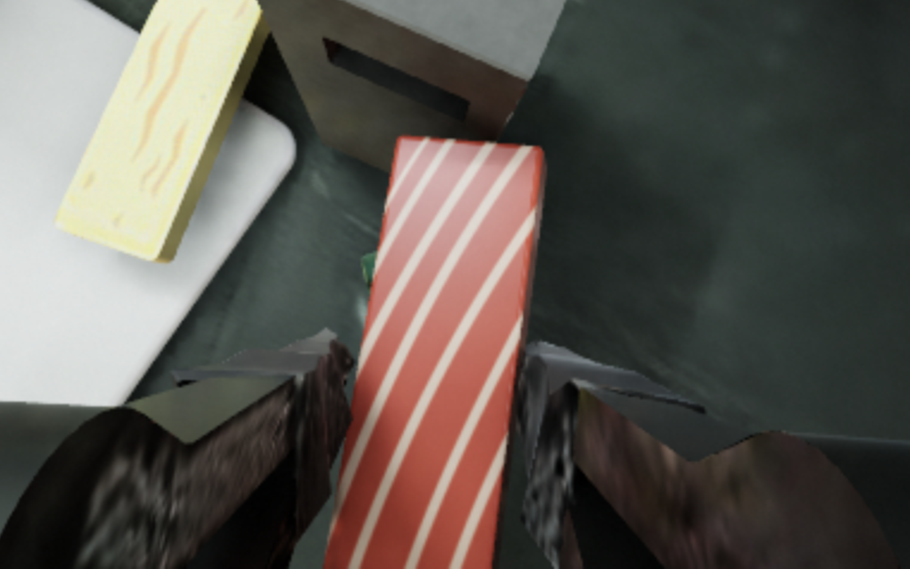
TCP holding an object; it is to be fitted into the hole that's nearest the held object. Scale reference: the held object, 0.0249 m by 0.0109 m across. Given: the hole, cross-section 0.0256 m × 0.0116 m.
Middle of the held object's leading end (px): (473, 148)
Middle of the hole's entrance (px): (396, 81)
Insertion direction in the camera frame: [0.40, -0.89, 0.20]
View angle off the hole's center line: 72°
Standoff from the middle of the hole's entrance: 3.5 mm
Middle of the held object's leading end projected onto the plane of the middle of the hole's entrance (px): (481, 131)

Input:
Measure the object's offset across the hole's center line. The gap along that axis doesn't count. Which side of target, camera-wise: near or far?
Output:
Far.

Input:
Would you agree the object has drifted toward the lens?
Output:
No

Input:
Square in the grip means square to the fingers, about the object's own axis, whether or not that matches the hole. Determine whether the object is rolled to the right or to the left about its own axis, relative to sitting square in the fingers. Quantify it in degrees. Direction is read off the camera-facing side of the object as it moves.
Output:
Left, 14°

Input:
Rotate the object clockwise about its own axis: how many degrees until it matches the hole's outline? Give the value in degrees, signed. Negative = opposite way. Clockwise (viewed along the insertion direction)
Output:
+16

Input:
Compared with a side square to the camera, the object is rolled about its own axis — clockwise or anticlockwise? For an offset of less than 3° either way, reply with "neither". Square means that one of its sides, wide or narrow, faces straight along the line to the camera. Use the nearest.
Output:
Anticlockwise

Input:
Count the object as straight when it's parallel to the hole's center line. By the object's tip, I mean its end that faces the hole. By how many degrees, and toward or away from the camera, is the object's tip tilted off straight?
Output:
3 degrees, away from the camera.

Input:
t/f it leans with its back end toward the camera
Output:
true

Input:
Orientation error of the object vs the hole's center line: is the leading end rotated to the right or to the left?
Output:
Left

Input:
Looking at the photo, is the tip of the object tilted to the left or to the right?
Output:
To the left.
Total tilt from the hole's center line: 15°
